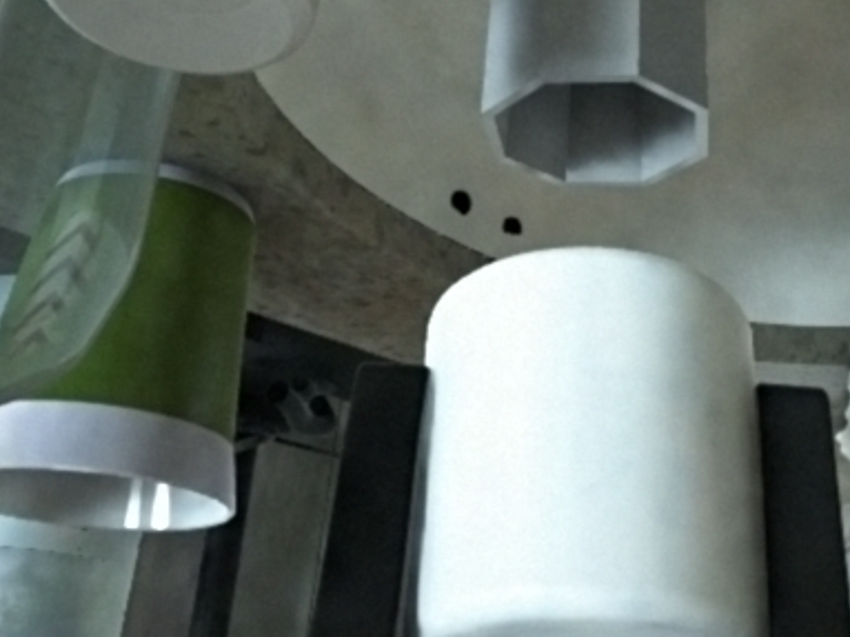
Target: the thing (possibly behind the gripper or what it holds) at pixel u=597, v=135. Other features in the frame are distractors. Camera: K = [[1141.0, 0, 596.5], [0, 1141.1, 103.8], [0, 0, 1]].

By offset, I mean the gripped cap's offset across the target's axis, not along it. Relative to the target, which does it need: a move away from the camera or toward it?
away
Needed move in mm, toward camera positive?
-3.1 mm
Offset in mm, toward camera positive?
3.1 mm
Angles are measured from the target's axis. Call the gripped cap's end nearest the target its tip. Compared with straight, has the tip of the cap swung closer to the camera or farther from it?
farther
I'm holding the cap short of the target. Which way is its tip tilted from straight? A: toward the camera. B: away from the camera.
B
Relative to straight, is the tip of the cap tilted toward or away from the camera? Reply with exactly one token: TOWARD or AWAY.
AWAY
